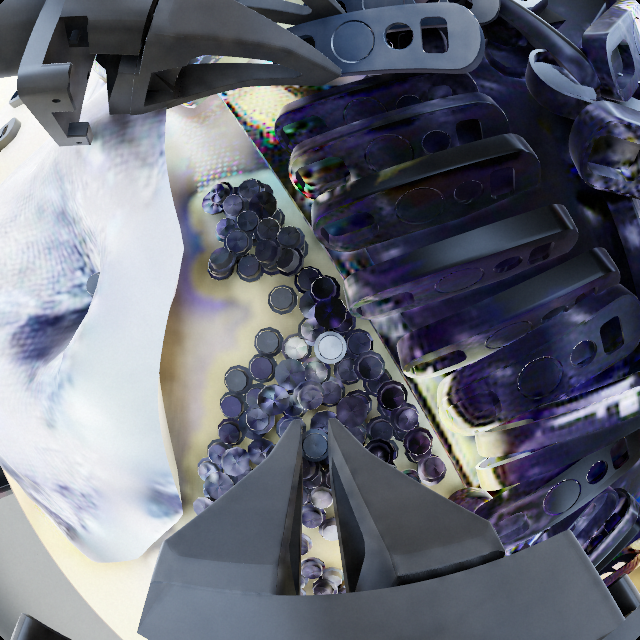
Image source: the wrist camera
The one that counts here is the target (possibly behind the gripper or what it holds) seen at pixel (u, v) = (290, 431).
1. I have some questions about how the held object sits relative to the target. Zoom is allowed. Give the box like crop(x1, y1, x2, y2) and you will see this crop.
crop(260, 370, 380, 490)
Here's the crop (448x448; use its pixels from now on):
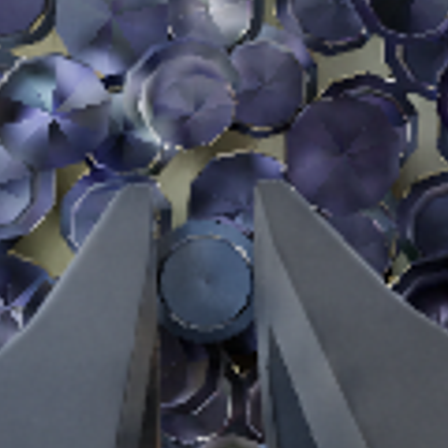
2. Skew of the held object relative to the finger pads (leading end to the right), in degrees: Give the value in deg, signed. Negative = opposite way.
-1
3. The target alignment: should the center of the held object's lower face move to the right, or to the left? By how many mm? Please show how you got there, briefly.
Leading end at [204, 281], target at [112, 229]
Gap along the axis ≈ 6.2 mm
Pushed straight on, it lands at [204, 265]
Its miss has a component of 97.2 px to the right
Scale that way ≈ 9.09 px/mm
Offset = 97.2 / 9.09 = 10.7 mm
Final answer: left, 10.7 mm
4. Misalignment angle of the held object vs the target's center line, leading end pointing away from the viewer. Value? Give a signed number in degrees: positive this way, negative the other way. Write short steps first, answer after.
Leading end at [204, 281]
10 mm back along its center line: [207, 283]
If it were straight, that would be at [202, 310]
The difference has a component of 26.0 px toward the viewer
At about 9.62 px/mm, that's 26.0 / 9.62 = 2.7 mm
Its tail end leans asin(2.7 / 10) = 16° that way, so its leading end points away from the viewer
Final answer: 16
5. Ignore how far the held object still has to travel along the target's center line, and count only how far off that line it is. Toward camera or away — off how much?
1.9 mm away from the camera.
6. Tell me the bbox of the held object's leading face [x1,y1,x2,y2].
[142, 221, 265, 341]
